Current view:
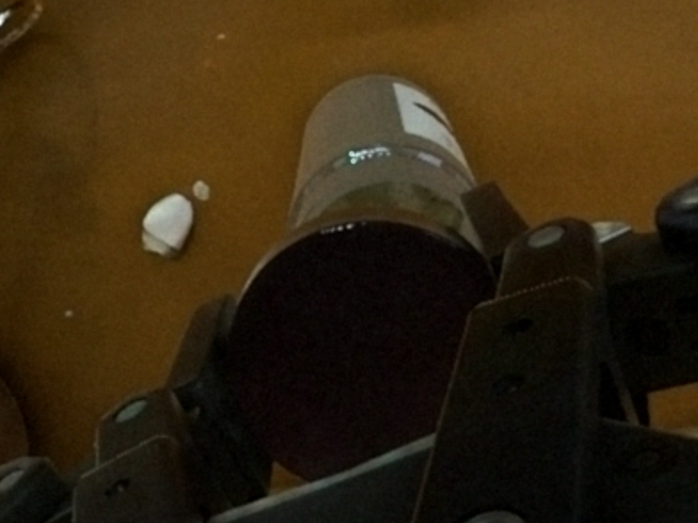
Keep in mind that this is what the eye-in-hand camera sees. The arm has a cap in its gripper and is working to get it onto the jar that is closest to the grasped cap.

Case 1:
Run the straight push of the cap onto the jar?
Not yet. Swing the cap's back end 8.7 degrees away from the viewer, pivoting on its leading end. Move the cap 4.1 mm to the right. Then guide it straight on.
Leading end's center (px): (373, 341)
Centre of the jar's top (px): (391, 266)
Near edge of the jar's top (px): (383, 169)
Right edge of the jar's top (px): (492, 258)
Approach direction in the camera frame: [-0.03, -0.41, 0.91]
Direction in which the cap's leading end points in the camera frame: [-0.01, -0.27, 0.96]
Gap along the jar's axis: 29.9 mm
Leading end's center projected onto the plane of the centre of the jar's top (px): (369, 266)
